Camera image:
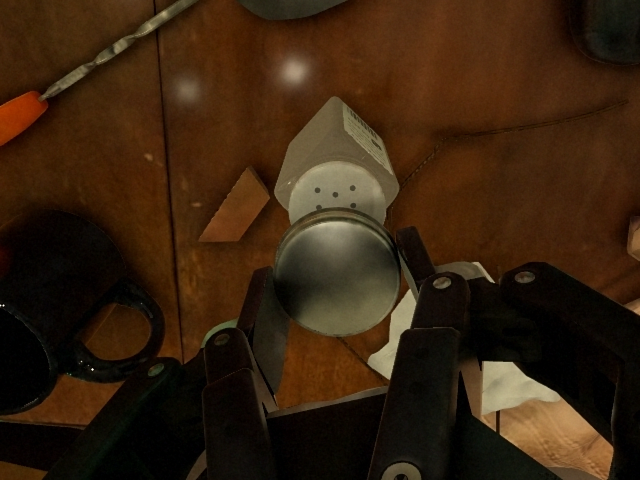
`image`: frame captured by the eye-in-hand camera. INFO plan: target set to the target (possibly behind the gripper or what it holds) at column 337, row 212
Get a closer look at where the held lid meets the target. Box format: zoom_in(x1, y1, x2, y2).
zoom_in(210, 150, 460, 400)
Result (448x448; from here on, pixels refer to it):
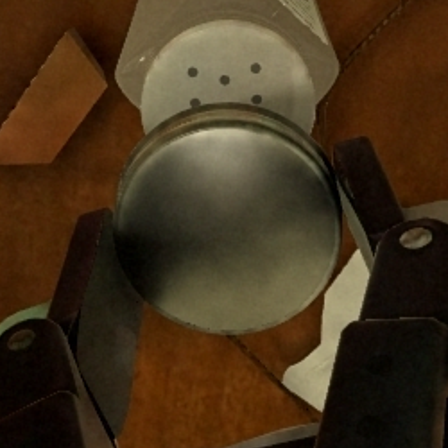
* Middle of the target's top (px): [228, 112]
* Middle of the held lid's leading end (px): [228, 211]
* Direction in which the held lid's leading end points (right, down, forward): [0.07, -0.31, 0.95]
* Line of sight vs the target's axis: 23°
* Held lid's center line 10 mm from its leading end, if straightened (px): [229, 238]
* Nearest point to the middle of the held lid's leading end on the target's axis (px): [230, 166]
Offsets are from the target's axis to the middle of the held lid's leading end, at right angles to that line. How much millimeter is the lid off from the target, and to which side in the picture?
1 mm to the left
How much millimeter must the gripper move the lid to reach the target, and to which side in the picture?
1 mm to the right
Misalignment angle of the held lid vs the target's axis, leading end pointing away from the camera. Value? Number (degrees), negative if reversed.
8
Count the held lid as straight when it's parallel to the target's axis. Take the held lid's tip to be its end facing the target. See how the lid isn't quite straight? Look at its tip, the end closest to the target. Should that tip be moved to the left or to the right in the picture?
Left
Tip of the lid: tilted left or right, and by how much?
Right by 3°
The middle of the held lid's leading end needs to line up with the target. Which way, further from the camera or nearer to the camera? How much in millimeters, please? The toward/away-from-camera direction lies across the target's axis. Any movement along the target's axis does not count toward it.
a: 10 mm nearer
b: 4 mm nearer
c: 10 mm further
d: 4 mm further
a
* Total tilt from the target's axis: 9°
